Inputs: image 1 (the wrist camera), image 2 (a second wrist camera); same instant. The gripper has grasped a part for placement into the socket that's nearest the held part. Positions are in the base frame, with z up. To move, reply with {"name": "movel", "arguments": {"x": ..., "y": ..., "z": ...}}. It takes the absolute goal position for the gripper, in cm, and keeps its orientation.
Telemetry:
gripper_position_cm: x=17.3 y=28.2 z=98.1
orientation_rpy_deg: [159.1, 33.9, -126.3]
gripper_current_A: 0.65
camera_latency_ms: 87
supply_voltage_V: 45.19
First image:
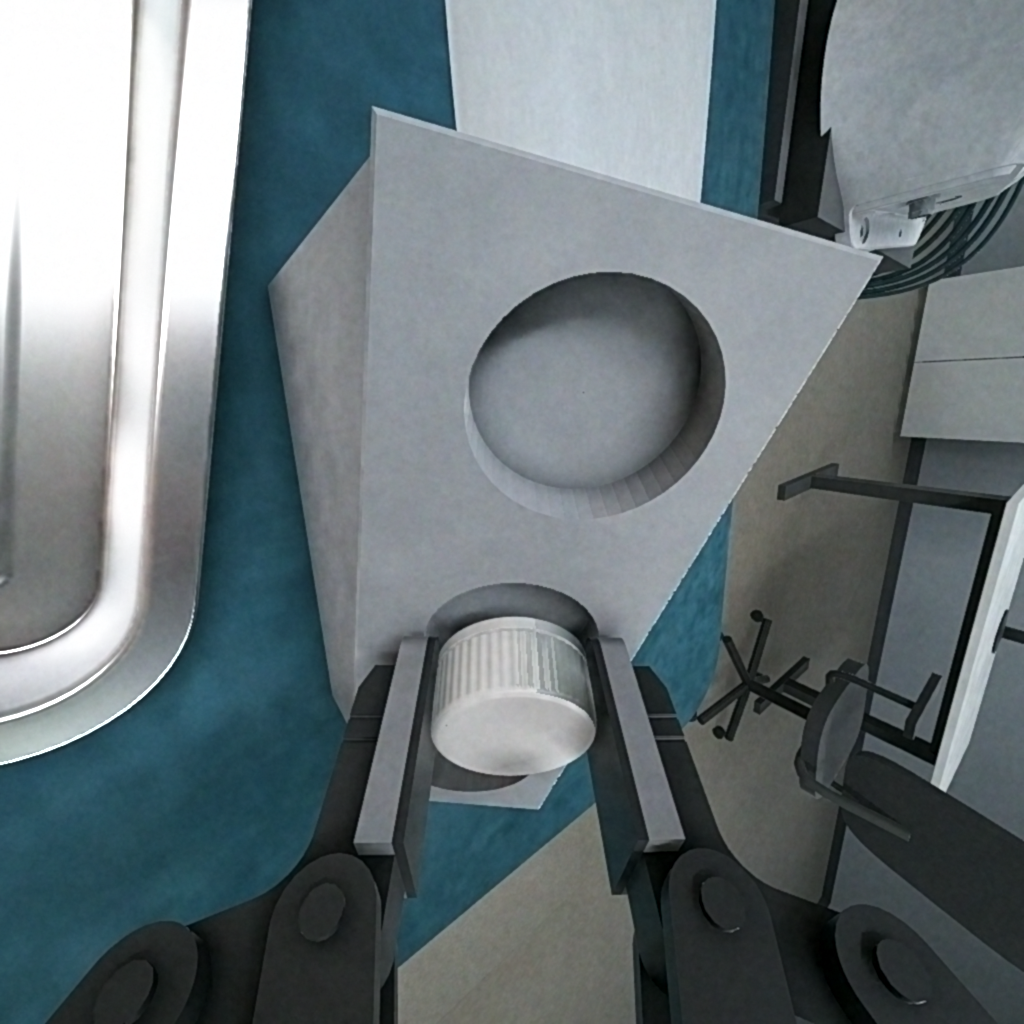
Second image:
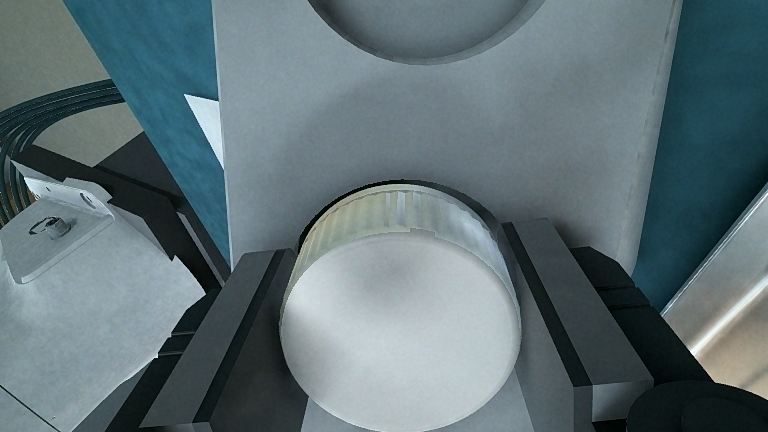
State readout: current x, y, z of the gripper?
x=17.3 y=28.2 z=98.1
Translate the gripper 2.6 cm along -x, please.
{"name": "movel", "arguments": {"x": 14.7, "y": 28.2, "z": 98.1}}
